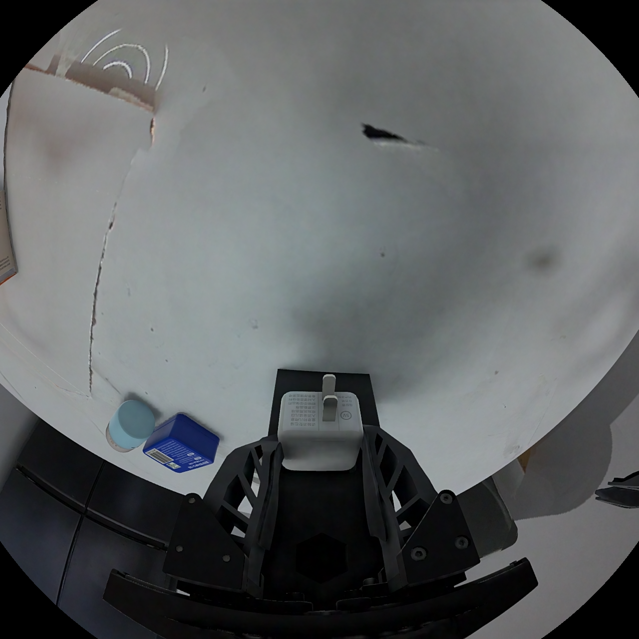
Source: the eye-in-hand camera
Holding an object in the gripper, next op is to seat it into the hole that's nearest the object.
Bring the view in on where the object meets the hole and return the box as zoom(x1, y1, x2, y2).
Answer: zoom(230, 340, 410, 520)
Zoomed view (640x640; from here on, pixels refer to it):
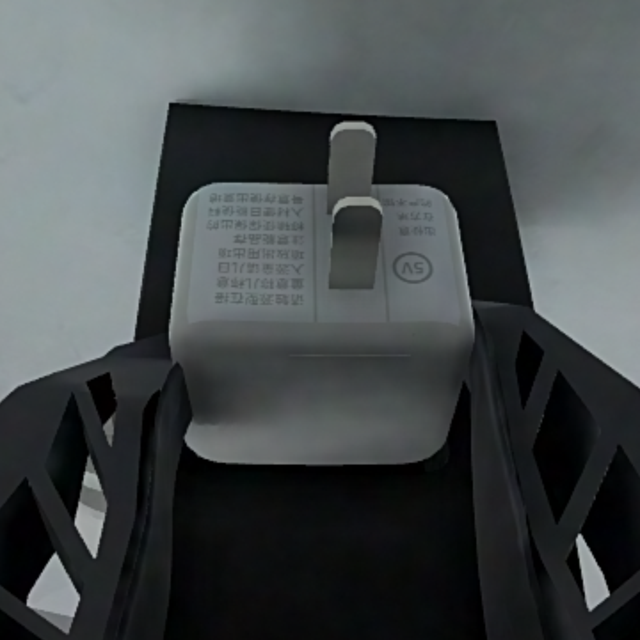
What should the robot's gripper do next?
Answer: Tilt the object's rear end 3° to the right, pivoting on its leading end. Move the object 1.4 mm to the right and 3.3 mm further from the camera. Then slide it straight in.
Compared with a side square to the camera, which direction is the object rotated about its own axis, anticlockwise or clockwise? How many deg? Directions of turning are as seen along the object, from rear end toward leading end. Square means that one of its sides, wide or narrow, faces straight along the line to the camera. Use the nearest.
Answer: Anticlockwise, 4°
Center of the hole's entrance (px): [322, 395]
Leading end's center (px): [313, 398]
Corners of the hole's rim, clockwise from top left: [205, 320], [436, 329], [451, 470], [193, 464]
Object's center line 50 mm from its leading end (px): [326, 189]
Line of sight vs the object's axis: 31°
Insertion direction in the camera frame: [-0.09, 0.84, 0.54]
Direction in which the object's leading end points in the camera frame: [-0.04, 0.86, 0.51]
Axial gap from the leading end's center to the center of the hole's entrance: 4.3 mm
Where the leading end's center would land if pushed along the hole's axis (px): [311, 411]
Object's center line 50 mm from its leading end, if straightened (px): [349, 200]
